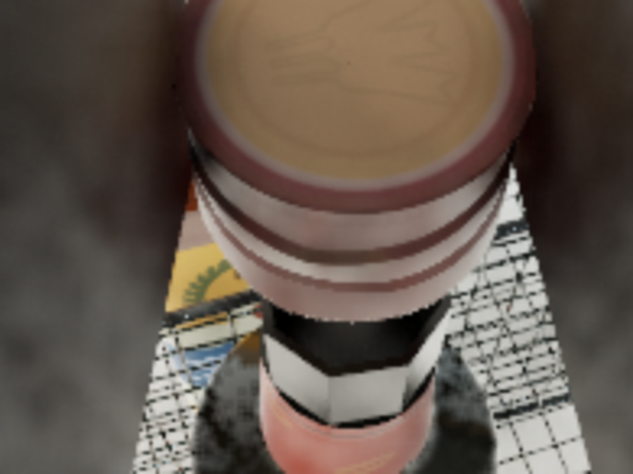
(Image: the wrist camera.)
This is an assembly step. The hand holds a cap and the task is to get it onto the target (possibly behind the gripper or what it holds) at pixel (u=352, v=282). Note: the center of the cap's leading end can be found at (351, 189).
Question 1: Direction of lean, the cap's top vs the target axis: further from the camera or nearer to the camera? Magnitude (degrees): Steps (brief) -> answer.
Leading end at (351, 189)
20 mm back along its center line: (353, 79)
If it were straight, that would be at (354, 77)
The difference has a component of 1.7 px nearer to the camera
At about 9.21 px/mm, that's 1.7 / 9.21 = 0.2 mm
Its top leans asin(0.2 / 20) = 1° that way, so its leading end points further from the camera
Final answer: 1° nearer
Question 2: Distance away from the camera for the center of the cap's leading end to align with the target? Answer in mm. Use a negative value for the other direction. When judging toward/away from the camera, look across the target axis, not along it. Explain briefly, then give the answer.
Leading end at (351, 189), target at (352, 282)
Gap along the axis ≈ 29.3 mm
Pushed straight on, it lands at (348, 299)
Its miss has a component of 17.4 px nearer to the camera
Scale that way ≈ 6.89 px/mm
Offset = 17.4 / 6.89 = 2.5 mm
Final answer: 2.5
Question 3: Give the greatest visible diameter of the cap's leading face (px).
295
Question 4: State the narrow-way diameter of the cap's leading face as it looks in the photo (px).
258
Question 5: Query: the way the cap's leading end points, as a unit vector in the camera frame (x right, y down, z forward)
[-0.01, 0.44, 0.90]
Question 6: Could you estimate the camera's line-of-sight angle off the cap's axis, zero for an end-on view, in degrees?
29
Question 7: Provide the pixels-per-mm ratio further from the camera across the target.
6.8
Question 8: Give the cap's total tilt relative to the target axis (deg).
1
